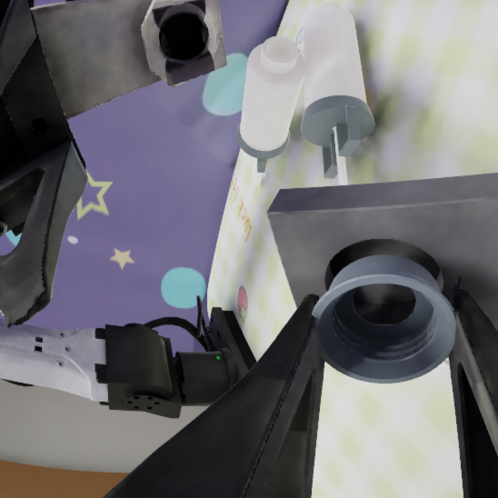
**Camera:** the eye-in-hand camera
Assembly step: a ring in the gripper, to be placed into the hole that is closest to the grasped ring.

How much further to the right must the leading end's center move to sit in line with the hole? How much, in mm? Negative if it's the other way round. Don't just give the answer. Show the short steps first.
Leading end at (384, 301), hole at (383, 285)
Gap along the axis ≈ 6.3 mm
Pushed straight in, it lands at (385, 285)
Its miss has a component of 1.8 px to the right
Scale that way ≈ 3.48 px/mm
Offset = 1.8 / 3.48 = 0.5 mm
=> -0.5
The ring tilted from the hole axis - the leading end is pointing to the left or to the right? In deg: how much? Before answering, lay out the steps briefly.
Leading end at (384, 301)
10 mm back along its center line: (383, 323)
If it were straight, that would be at (382, 327)
The difference has a component of 0.7 px to the right
At about 3.95 px/mm, that's 0.7 / 3.95 = 0.2 mm
Its back end leans asin(0.2 / 10) = 1° that way, so its leading end points to the left
=> Left, 1°
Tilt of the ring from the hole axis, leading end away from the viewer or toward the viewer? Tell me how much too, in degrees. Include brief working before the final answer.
If it were straight, the ring would be seen about 45° from end-on
It's seen about 36° from end-on
Its back end leans 45 - 36 = 9° toward the viewer, so its leading end points away from the viewer
=> Away, 9°
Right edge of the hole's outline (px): (442, 288)
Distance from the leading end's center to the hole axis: 0.5 mm
